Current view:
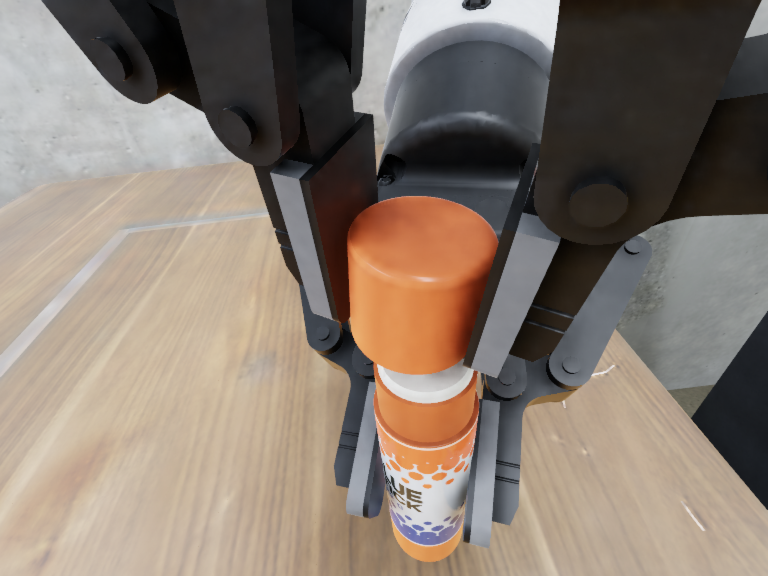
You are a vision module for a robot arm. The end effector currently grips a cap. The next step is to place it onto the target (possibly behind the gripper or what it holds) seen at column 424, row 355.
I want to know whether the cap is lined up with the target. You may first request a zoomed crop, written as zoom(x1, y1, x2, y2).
zoom(300, 140, 620, 460)
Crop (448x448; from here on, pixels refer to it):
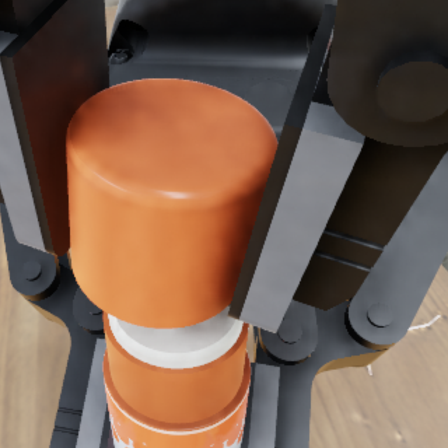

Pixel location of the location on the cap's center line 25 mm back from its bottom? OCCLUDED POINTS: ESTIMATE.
(173, 124)

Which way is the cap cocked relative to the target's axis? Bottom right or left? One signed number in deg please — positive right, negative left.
-6

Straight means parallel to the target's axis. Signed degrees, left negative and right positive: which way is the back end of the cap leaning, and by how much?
+6°

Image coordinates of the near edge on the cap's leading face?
(158, 329)

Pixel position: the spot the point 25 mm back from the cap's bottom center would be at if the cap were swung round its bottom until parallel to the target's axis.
(150, 115)

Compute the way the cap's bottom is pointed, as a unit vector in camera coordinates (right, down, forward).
[-0.03, 0.73, 0.68]

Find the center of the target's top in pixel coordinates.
(174, 301)

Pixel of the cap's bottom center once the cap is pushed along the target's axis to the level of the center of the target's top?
(159, 297)

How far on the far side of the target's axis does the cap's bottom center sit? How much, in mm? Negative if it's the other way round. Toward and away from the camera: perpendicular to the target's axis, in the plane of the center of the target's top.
1

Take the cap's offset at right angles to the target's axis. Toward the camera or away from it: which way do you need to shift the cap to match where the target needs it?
Toward

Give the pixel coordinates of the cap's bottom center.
(157, 256)

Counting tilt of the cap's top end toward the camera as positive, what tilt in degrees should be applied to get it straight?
-5°

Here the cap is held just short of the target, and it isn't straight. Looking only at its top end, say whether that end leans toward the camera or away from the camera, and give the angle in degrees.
Toward the camera, 5°

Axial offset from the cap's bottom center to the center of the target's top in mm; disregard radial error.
9 mm

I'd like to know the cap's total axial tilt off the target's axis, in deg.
8 degrees

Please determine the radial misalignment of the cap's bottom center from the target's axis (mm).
3 mm
